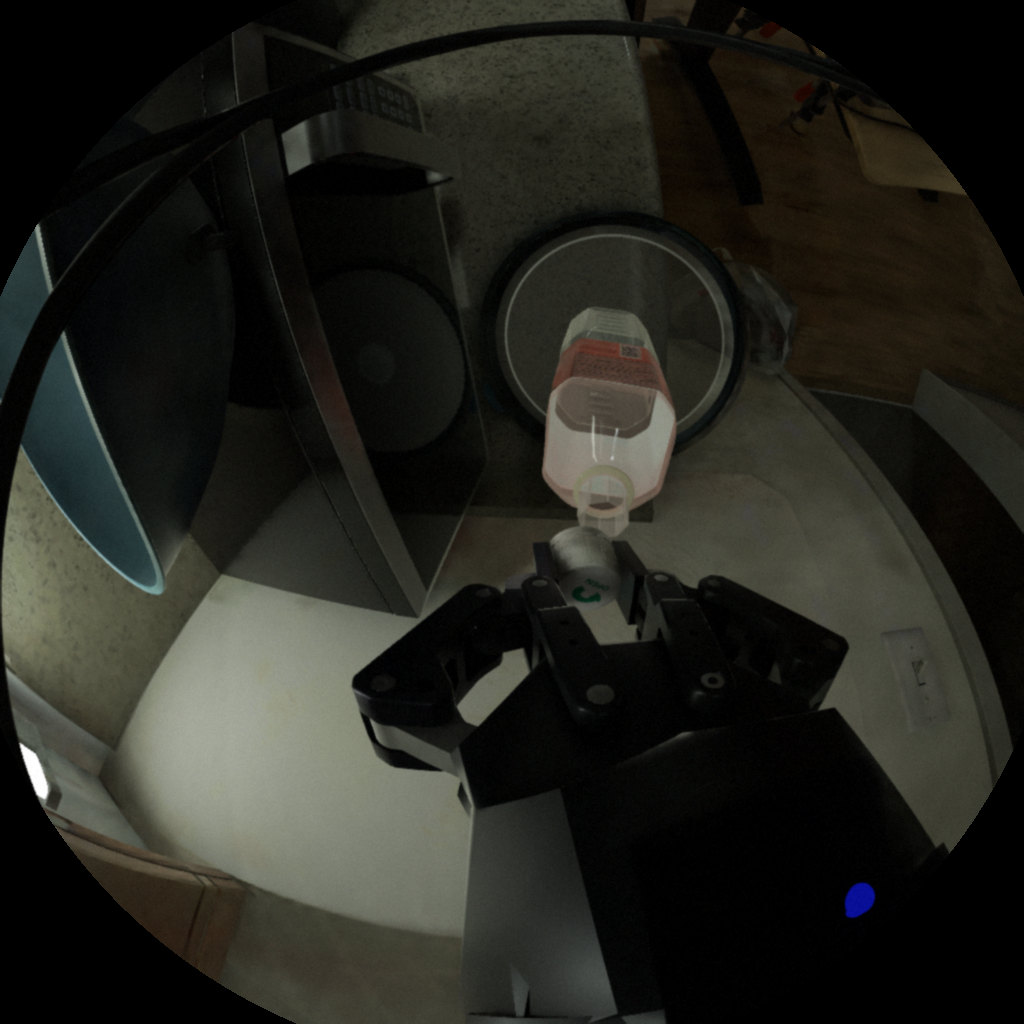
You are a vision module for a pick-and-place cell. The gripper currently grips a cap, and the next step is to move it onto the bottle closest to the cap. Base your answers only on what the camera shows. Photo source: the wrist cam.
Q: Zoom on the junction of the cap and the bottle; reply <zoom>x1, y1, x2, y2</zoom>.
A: <zoom>520, 480, 660, 620</zoom>
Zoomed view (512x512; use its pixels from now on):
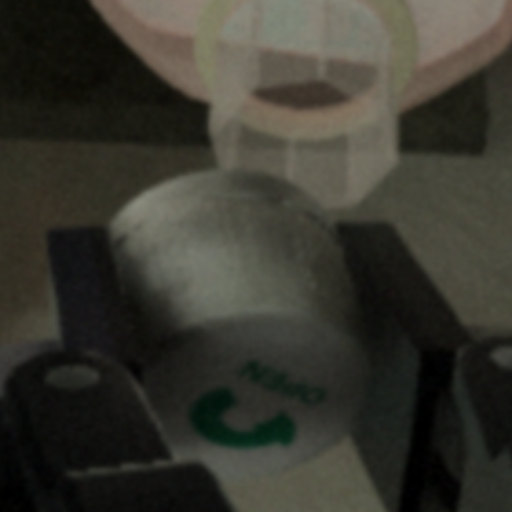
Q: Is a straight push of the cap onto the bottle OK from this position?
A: Not yet. Swing the cap's tail end 13° left and 3° away from the camera, pivoting on its leading end. Shift the cap 10.2 mm right and 4.4 mm toward the camera. Then slide it straight on.
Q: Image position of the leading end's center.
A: (212, 264)
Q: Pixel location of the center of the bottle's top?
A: (304, 146)
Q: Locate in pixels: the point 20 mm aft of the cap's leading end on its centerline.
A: (236, 385)
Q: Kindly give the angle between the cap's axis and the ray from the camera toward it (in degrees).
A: 45°
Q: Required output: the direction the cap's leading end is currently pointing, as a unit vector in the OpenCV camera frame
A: [-0.01, -0.61, 0.79]
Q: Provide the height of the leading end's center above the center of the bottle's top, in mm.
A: 18.2 mm
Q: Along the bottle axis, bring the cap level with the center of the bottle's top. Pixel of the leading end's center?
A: (225, 164)
